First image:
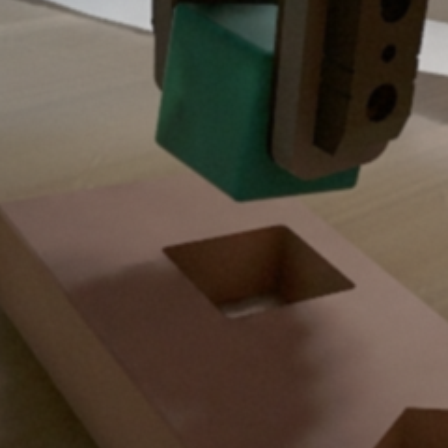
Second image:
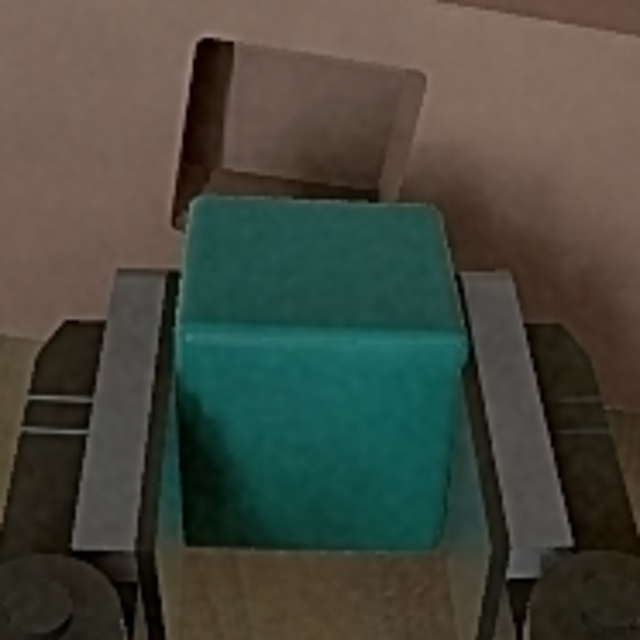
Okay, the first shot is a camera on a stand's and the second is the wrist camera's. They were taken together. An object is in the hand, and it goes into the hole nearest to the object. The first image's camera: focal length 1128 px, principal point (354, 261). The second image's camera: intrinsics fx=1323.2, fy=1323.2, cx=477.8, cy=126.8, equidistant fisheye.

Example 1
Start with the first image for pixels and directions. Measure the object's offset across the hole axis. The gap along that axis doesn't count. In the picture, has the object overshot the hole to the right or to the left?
It has overshot to the left.
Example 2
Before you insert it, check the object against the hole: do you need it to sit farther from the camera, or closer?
Farther
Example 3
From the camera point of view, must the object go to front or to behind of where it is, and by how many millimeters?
To behind, 4.4 mm
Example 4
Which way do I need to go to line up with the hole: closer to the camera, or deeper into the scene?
Deeper into the scene.
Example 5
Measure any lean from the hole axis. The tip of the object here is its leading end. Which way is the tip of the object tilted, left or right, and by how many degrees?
Left, 5.6 degrees
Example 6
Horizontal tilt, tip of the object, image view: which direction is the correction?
Right
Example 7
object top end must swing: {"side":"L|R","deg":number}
{"side":"L","deg":5.6}
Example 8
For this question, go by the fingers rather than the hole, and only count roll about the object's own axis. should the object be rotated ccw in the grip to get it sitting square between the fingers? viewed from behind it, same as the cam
yes
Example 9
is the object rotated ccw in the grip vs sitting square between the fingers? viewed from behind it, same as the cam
no
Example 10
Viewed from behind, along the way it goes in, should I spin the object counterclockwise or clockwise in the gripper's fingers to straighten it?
counterclockwise
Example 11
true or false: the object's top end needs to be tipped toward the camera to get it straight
true
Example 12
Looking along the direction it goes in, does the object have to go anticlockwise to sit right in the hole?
No
